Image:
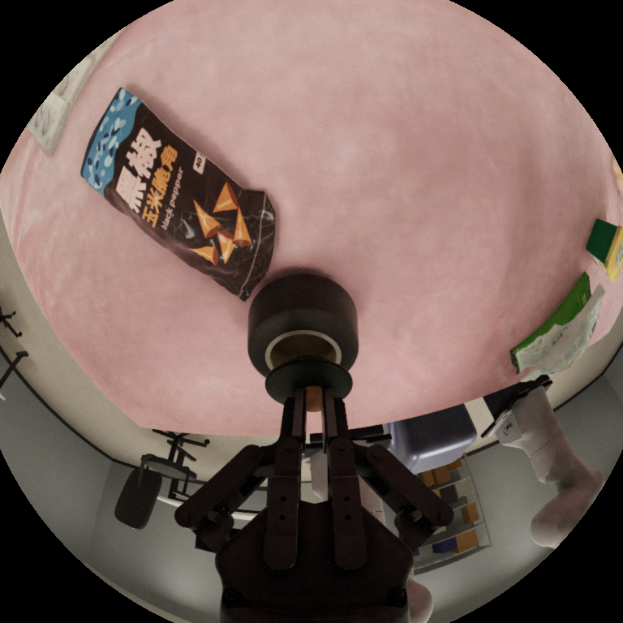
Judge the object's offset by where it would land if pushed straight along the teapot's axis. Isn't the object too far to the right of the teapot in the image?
Yes
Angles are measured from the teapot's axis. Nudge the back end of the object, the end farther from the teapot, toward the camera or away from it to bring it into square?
Toward the camera
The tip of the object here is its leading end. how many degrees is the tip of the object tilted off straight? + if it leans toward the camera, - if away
+3°
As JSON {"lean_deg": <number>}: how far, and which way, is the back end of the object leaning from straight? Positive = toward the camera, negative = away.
{"lean_deg": -3}
